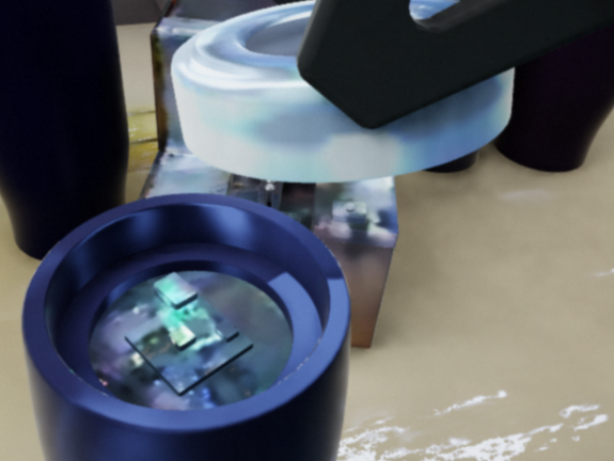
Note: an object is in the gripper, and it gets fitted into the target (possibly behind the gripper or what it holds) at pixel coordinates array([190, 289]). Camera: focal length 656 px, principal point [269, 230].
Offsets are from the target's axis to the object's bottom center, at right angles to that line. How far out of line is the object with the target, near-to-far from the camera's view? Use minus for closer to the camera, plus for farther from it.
+6.4 mm
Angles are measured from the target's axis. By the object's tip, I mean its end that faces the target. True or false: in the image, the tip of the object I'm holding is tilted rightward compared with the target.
True
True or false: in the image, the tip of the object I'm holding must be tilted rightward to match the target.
False
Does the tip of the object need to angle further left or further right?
Further left
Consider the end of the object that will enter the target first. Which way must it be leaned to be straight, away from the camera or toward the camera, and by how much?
Away from the camera, 10°
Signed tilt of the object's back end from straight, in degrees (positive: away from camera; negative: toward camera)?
+10°
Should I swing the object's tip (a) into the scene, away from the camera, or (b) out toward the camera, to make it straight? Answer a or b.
a
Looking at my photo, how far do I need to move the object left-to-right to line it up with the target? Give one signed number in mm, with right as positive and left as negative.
-28.9 mm
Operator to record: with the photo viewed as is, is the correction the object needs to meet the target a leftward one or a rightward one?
Leftward
